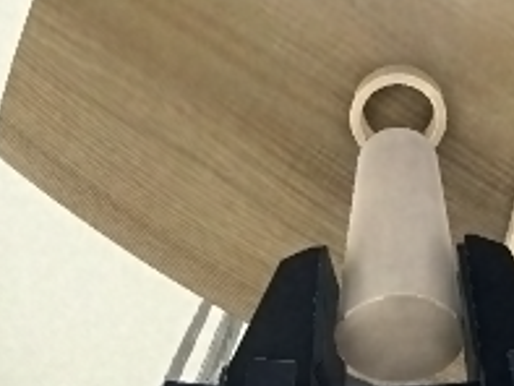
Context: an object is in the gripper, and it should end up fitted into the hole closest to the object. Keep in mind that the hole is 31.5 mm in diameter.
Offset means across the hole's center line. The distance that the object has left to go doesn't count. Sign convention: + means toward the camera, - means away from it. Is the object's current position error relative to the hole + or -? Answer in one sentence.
The error is -.
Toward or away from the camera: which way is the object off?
Away from the camera
